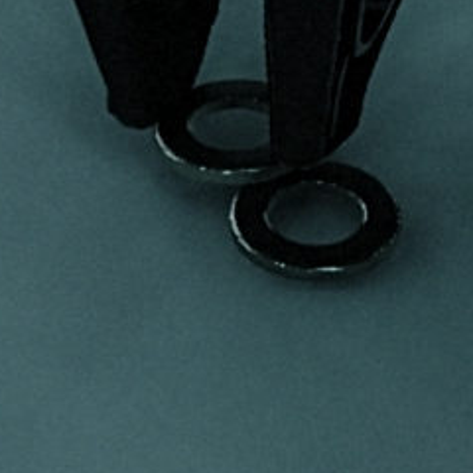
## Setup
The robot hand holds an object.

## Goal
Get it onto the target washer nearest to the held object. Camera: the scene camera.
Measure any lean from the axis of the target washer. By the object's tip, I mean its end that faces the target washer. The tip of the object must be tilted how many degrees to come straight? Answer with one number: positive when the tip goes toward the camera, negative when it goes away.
-2.7°
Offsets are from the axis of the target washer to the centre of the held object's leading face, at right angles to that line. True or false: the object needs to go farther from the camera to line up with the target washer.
False
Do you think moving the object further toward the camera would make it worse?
No
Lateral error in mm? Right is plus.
-9 mm
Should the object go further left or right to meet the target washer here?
right
